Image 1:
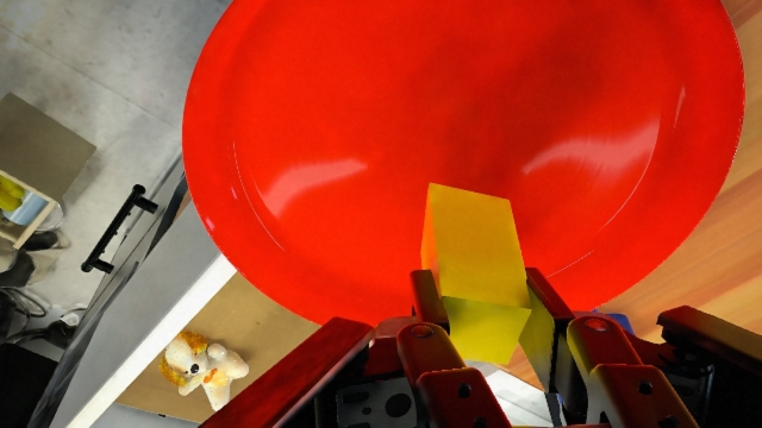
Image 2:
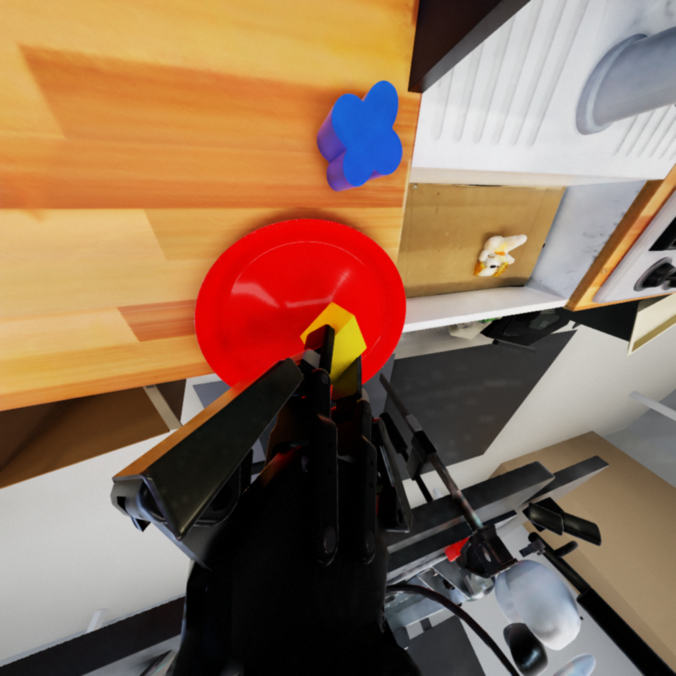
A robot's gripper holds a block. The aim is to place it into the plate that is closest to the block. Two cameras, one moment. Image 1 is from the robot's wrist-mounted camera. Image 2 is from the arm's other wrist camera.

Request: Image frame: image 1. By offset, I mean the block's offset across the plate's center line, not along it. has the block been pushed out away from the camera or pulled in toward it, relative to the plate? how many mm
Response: pushed out away from the camera, 9.9 mm

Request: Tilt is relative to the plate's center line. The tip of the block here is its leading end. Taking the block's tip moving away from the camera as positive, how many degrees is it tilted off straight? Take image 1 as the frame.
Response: -11°
